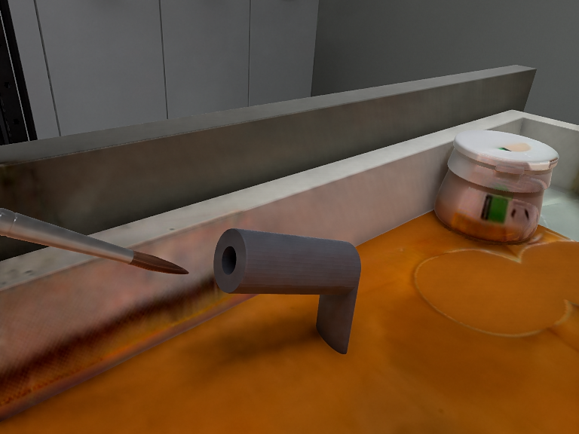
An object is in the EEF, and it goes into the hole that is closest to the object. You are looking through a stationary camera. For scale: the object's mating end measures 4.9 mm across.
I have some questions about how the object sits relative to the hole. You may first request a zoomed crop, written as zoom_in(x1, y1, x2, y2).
zoom_in(40, 170, 260, 390)
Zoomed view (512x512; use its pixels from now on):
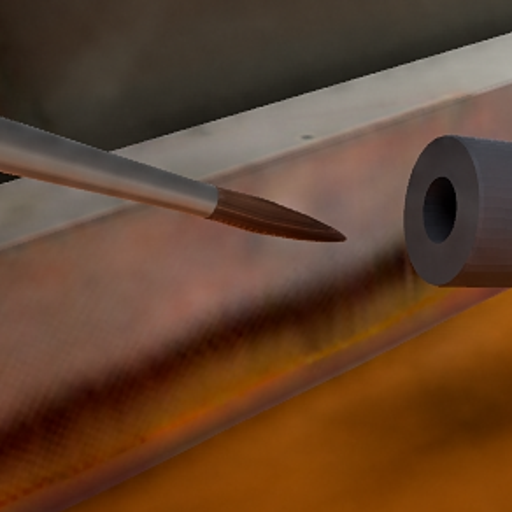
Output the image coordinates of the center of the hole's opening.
(439, 209)
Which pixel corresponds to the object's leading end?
(345, 239)
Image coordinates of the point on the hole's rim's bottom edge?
(437, 243)
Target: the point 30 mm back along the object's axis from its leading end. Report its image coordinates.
(110, 175)
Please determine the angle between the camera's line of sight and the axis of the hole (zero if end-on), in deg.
60°
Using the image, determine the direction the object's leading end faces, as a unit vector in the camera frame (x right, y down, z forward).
[0.68, 0.31, 0.66]
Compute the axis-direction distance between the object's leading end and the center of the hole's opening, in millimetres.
13.2 mm
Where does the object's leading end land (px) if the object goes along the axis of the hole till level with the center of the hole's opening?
(437, 242)
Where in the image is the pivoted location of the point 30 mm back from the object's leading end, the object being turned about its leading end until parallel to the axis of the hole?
(88, 228)
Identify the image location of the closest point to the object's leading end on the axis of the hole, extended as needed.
(348, 203)
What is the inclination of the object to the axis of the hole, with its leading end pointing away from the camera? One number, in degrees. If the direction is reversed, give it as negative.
7
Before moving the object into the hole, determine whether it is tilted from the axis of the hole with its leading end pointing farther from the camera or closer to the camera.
farther
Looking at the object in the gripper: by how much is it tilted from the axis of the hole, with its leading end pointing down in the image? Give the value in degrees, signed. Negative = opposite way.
11
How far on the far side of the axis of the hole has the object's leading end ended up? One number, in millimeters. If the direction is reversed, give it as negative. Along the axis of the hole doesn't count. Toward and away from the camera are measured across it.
0.0
